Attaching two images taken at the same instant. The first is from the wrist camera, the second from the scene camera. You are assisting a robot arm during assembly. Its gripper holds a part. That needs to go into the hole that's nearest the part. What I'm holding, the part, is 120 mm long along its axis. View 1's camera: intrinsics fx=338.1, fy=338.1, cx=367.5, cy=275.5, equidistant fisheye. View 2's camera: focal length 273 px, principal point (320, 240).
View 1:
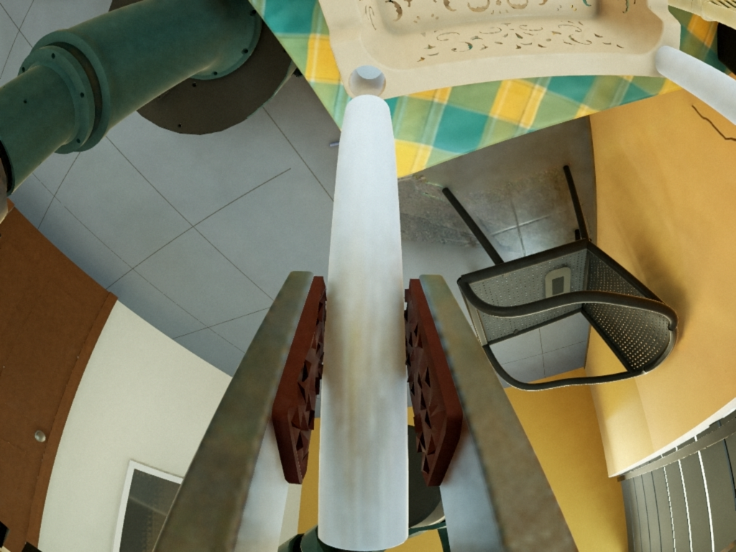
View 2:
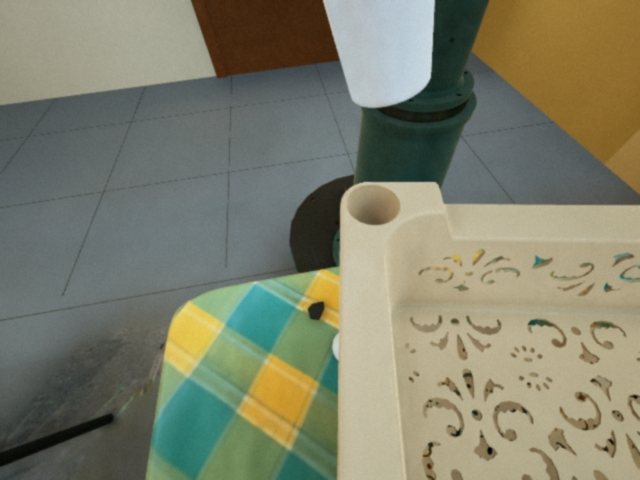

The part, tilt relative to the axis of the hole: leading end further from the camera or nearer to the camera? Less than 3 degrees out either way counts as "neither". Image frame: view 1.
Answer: Nearer
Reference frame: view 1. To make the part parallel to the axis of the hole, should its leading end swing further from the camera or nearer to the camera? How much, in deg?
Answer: Further, 15 degrees
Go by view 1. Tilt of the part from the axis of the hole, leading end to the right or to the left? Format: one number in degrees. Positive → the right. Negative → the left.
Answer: -4
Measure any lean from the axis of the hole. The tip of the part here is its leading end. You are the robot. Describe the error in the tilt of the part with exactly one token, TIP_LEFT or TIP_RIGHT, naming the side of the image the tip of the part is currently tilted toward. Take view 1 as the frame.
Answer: TIP_LEFT
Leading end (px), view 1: (367, 111)
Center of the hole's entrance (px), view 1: (367, 82)
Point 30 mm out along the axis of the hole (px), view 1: (363, 105)
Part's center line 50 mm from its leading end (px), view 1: (365, 232)
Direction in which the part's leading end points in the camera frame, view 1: [0.01, -0.90, 0.43]
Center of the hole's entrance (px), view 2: (373, 204)
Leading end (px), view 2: (389, 86)
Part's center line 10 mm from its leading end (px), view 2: (381, 26)
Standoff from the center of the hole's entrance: 3.6 cm
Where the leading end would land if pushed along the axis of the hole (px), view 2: (370, 207)
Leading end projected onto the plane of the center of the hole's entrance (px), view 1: (370, 83)
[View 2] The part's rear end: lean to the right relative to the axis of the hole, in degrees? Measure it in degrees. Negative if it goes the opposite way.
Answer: -16
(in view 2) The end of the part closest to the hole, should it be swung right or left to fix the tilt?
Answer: It should be swung left.
